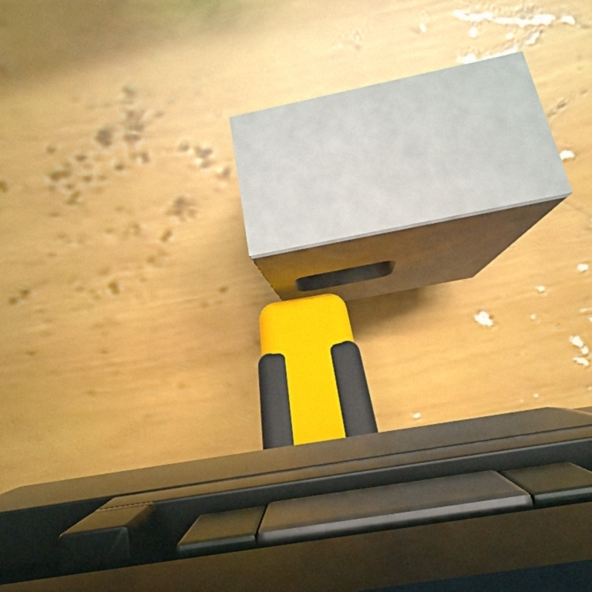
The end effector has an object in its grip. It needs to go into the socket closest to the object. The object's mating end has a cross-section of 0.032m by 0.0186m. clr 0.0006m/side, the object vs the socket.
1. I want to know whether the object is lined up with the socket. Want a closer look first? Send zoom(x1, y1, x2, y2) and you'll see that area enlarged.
zoom(180, 220, 480, 520)
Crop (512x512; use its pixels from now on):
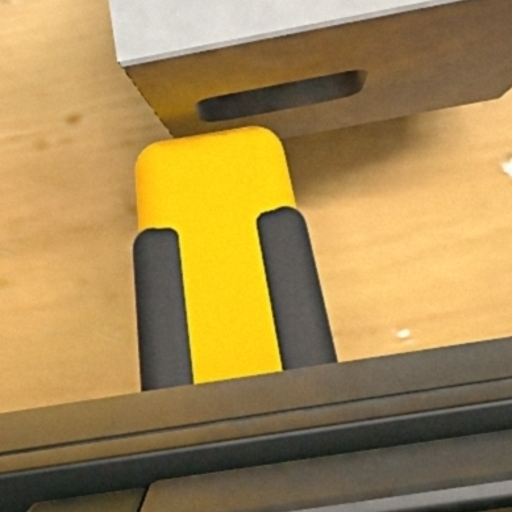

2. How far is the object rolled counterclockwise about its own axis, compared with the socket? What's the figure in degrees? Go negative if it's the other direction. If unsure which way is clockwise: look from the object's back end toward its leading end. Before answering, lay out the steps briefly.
Across its leading end, its midline runs from (146, 157) to (268, 136)
Matched to the socket, that would run from (147, 158) to (268, 135)
So it's rolled about 2° clockwise
Answer: -2

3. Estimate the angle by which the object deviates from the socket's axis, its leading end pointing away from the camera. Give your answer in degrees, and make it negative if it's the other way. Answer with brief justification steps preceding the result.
If it were straight, the object would be seen about 78° from end-on
It's seen about 56° from end-on
Its back end leans 78 - 56 = 22° closer to the camera, so its leading end points farther from the camera
Answer: 22

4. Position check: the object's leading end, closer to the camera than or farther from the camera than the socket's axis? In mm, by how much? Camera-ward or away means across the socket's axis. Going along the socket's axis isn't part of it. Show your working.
Leading end at (207, 147), socket at (280, 98)
Gap along the axis ≈ 5.3 mm
Pushed straight in, it lands at (203, 122)
Its miss has a component of 10.2 px farther from the camera
Scale that way ≈ 1.22 px/mm
Offset = 10.2 / 1.22 = 8.4 mm
Answer: 8.4 mm farther

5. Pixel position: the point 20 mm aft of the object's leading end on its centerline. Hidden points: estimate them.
(219, 232)
